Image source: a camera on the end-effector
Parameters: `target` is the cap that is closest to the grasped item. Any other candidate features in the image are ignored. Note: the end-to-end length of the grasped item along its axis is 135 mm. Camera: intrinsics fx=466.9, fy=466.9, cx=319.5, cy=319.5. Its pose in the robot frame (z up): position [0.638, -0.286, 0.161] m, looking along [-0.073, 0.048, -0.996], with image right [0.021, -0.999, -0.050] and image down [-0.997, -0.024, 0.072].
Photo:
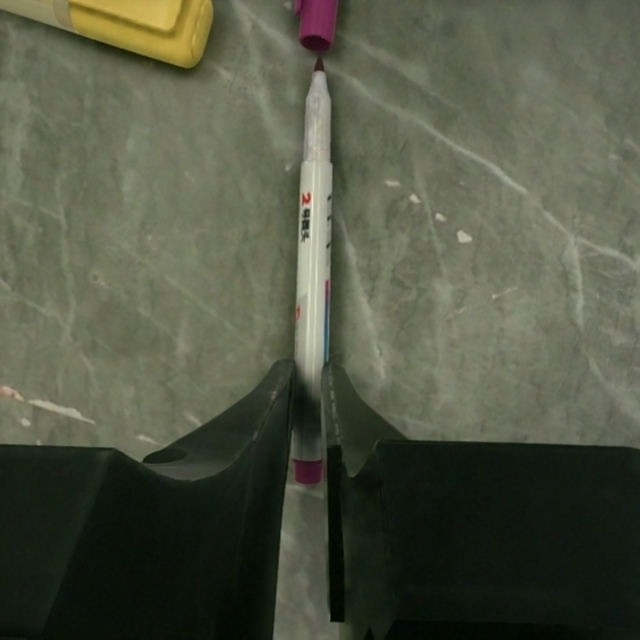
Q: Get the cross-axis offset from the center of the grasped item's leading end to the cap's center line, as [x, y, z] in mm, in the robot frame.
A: [0.1, 1.6, 1.8]

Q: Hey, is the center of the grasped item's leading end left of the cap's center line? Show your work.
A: Leading end at (319, 57), cap at (315, 43)
Gap along the axis ≈ 3.4 mm
Pushed straight in, it lands at (320, 46)
Its miss has a component of 5.4 px right
Scale that way ≈ 3.13 px/mm
Offset = 5.4 / 3.13 = 1.7 mm
Answer: No

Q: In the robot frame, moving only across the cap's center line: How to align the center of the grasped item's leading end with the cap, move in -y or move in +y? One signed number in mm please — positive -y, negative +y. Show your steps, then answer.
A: Move right ≈ -1.7 mm, along [-0.09, -0.99, -0.11]
Move away from the camera ≈ -1.6 mm, along [0.01, 0.11, -0.99]
y: -1.7 × -0.99 + -1.6 × 0.11 = 1.5 mm
Answer: -1.5

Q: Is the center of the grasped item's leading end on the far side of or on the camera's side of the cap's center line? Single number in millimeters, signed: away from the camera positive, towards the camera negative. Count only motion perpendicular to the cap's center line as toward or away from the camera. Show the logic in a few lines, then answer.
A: Leading end at (319, 57), cap at (315, 43)
Gap along the axis ≈ 3.4 mm
Pushed straight in, it lands at (320, 46)
Its miss has a component of 2.5 px away from the camera
Scale that way ≈ 1.56 px/mm
Offset = 2.5 / 1.56 = 1.6 mm
Answer: 1.6

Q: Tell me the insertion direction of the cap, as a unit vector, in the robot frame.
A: [1.00, -0.09, 0.00]

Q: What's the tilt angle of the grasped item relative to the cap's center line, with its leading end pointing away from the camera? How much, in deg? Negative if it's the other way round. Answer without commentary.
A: 7

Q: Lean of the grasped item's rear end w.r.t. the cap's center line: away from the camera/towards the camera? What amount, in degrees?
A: Towards, 7 degrees

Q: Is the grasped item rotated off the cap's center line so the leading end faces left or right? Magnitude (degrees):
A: Left, 4 degrees
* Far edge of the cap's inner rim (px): (314, 50)
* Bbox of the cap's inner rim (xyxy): [301, 35, 330, 50]
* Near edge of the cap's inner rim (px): (316, 35)
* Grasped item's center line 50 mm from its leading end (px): (315, 211)
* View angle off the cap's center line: 64 degrees
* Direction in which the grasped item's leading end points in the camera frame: [0.03, -1.00, 0.03]
